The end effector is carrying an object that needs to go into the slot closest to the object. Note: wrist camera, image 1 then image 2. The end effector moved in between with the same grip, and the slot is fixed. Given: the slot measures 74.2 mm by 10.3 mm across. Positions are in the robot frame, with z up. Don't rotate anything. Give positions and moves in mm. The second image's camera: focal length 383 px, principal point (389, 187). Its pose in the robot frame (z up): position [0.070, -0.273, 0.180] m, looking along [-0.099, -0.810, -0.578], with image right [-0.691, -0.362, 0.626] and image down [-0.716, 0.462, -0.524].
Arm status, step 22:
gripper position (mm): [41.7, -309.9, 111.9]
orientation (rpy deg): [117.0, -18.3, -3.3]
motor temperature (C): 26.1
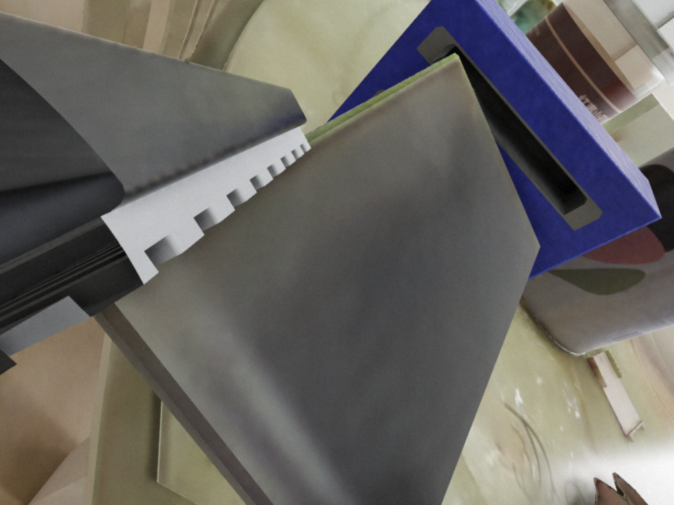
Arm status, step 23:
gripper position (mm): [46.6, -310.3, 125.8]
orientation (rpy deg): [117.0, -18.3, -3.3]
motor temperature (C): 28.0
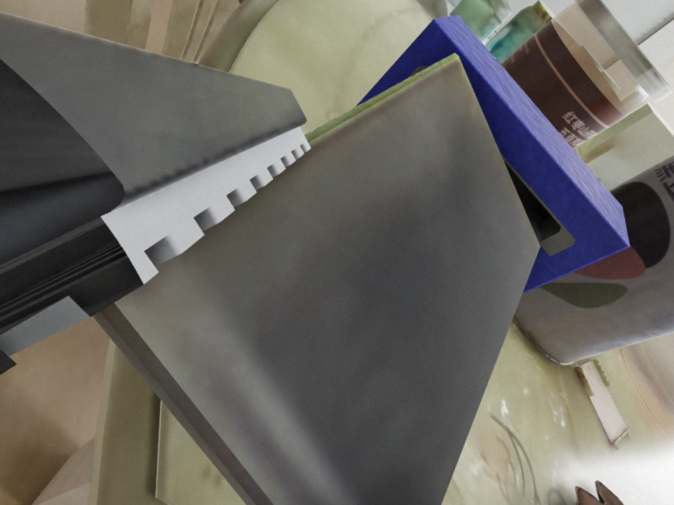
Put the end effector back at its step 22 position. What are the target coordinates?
[41.7, -309.9, 111.9]
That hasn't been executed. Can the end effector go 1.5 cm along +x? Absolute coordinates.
[61.6, -310.3, 125.8]
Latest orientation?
[117.0, -18.3, -3.3]
